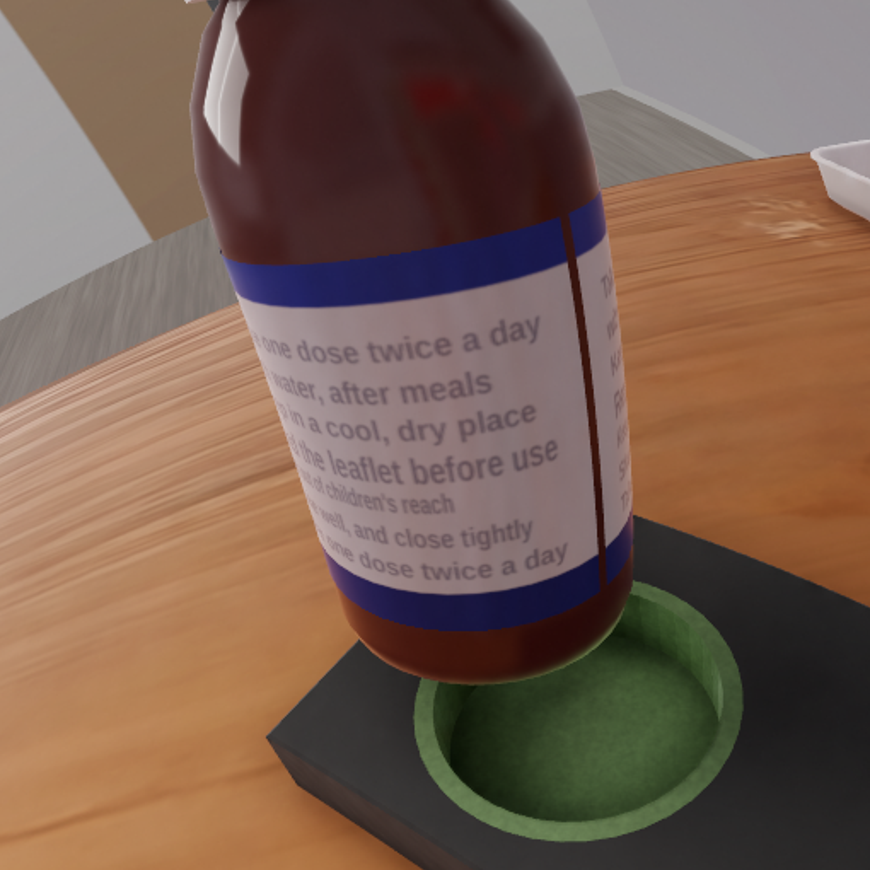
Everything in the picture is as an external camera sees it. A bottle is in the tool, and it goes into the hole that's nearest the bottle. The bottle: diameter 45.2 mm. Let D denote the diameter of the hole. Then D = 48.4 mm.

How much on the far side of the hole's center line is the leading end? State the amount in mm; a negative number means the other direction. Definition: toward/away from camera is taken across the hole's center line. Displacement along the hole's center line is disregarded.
8
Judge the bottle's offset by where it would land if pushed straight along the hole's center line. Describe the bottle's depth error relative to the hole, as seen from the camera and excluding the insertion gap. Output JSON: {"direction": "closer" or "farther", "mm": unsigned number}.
{"direction": "farther", "mm": 8}
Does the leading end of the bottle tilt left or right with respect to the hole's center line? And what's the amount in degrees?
Left, 7 degrees
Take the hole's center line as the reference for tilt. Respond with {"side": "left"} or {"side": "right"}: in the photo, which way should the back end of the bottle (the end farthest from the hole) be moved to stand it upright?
{"side": "left"}
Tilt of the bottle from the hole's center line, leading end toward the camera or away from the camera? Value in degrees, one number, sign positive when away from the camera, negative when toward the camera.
-5
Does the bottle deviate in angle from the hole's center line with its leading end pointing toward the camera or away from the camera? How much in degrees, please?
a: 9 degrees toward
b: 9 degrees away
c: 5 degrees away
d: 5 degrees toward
d
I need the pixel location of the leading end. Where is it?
[487, 595]
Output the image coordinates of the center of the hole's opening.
[575, 693]
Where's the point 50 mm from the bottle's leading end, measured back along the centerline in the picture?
[427, 283]
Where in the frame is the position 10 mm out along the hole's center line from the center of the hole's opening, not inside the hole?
[566, 651]
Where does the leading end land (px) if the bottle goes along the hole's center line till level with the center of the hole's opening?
[511, 672]
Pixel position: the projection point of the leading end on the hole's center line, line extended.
[558, 613]
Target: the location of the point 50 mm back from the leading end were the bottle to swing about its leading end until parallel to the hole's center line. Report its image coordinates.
[382, 306]
